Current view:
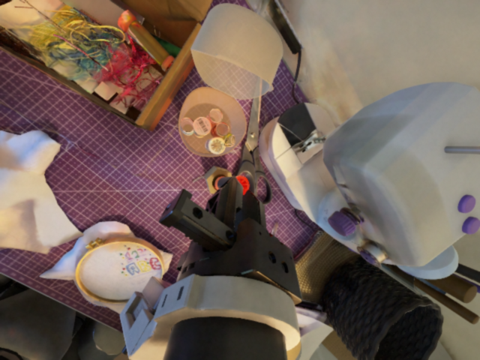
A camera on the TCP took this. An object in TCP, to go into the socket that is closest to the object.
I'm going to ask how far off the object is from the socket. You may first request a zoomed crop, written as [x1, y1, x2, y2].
[160, 130, 260, 230]
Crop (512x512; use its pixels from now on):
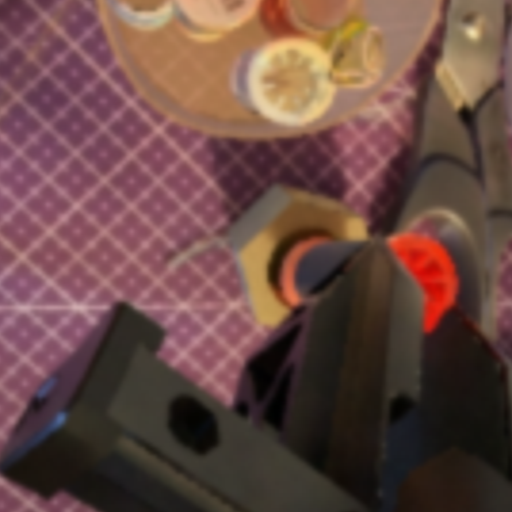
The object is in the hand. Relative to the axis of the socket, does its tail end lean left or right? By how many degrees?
Can't tell exactly from this view: probably between 5° left and 42° right. I'd look again from closer, or from another side.
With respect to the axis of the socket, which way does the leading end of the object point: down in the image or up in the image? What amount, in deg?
Hard to tell from this view: probably between 2° up and 44° down. A closer look or another angle would help.
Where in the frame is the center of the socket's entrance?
[311, 271]
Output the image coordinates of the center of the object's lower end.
[317, 277]
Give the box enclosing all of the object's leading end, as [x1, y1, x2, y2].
[280, 238, 353, 315]
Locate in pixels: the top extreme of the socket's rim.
[310, 227]
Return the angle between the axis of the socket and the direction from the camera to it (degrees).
15
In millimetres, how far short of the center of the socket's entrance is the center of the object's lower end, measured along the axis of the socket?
Can't tell exactly from nearly end-on: probably 0 to 15 mm. A side view would help.
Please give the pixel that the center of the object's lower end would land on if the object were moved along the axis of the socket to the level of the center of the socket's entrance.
[311, 269]
